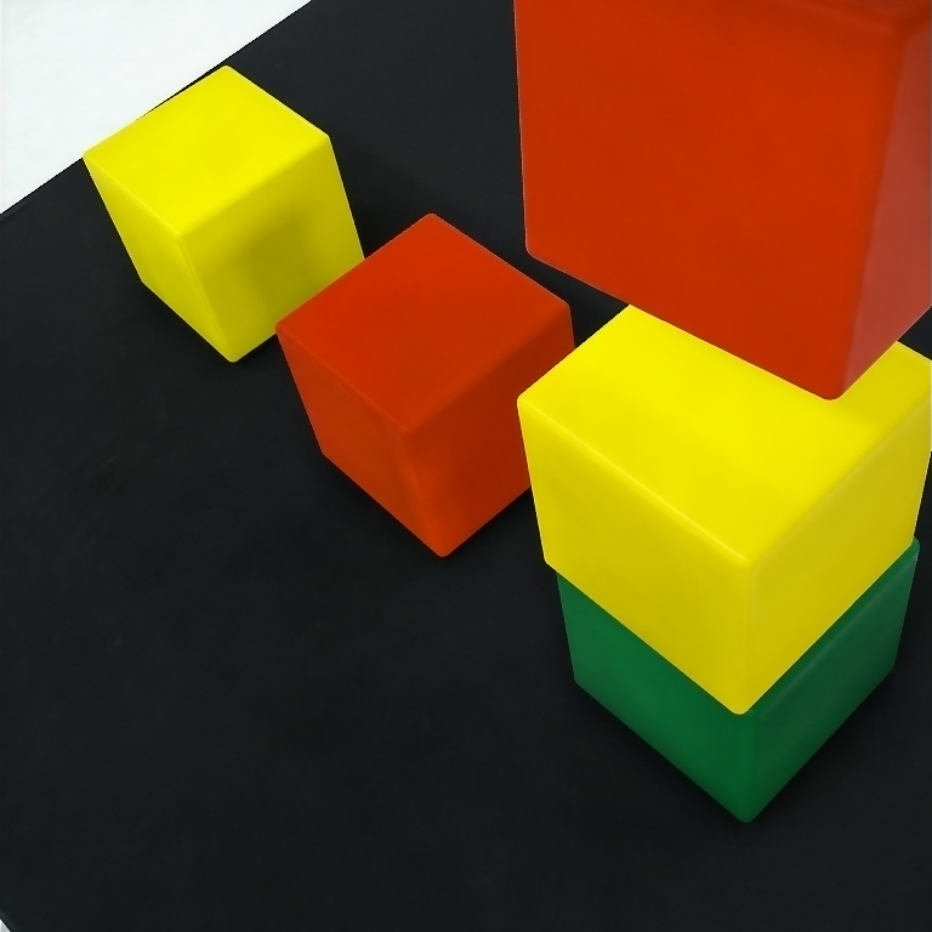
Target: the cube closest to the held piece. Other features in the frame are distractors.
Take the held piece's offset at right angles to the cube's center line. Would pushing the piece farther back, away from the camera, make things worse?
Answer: No

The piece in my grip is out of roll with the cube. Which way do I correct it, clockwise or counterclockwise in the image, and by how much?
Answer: Clockwise, by 5.5°.

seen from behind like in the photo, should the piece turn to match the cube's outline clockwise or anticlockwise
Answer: clockwise

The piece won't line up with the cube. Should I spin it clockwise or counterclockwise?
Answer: Spin it 5.5° clockwise.

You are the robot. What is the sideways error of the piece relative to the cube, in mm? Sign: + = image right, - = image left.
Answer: +6.2 mm

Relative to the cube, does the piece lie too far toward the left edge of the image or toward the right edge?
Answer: It lies too far toward the right edge.

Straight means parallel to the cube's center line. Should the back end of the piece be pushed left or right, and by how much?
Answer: Left, 3.6°

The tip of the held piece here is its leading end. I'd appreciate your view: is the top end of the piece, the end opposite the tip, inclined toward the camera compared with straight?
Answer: No
